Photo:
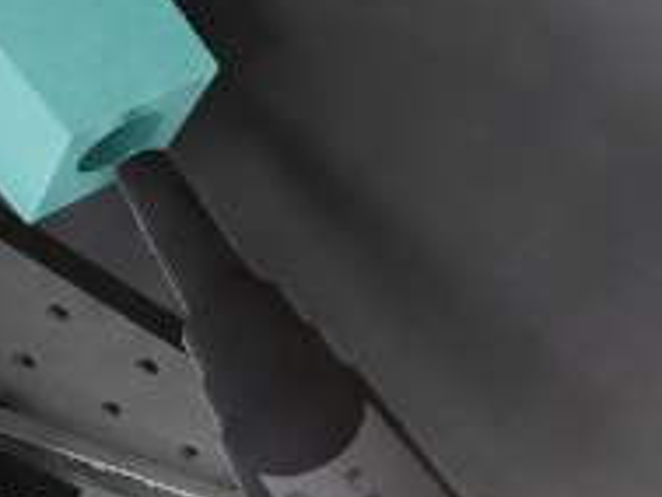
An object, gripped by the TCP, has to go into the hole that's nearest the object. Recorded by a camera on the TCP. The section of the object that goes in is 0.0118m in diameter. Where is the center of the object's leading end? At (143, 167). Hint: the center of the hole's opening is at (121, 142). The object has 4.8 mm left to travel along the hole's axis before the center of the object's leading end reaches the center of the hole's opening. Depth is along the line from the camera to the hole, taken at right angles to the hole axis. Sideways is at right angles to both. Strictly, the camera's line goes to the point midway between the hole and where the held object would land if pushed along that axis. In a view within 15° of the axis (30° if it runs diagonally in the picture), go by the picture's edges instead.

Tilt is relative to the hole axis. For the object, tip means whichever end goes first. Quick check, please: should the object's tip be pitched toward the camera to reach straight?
Yes
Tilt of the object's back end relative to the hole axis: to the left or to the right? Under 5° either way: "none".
Left
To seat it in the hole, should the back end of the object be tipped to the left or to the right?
right
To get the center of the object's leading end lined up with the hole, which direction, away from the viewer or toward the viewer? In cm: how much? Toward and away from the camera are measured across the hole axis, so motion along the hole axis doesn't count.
Unclear from this view: probably between 0.90 cm toward and 0.10 cm away. A closer look or another angle would help.
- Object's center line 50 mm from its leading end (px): (296, 417)
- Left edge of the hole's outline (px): (77, 171)
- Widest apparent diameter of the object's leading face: 60 px
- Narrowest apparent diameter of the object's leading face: 32 px
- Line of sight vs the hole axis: 77°
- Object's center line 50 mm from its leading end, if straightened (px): (328, 402)
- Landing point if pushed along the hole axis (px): (123, 141)
